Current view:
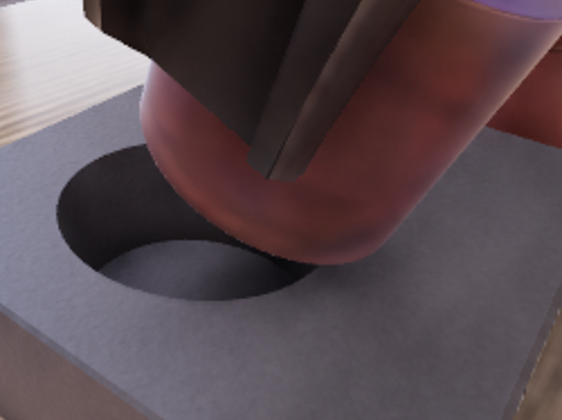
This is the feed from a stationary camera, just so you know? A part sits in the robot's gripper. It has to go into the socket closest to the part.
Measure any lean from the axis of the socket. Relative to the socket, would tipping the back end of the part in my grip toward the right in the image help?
No
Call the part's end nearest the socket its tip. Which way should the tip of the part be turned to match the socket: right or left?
Right
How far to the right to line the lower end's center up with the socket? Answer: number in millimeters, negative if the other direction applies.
-11
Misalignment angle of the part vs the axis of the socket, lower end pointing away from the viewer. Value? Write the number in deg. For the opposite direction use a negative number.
16
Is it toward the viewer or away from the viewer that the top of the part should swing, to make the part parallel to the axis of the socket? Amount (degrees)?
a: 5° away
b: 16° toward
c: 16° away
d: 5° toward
c
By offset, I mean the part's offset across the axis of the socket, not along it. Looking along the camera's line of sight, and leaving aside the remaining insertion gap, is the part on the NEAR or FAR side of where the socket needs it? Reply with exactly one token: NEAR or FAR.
NEAR
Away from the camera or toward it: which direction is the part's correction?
Away from the camera.
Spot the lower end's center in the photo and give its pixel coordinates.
[269, 151]
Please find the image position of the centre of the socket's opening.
[194, 206]
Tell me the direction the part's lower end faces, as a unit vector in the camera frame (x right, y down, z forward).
[-0.35, 0.62, 0.70]
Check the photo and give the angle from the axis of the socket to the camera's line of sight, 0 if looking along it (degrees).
54°
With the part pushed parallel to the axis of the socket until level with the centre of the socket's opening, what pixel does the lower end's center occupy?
[266, 216]
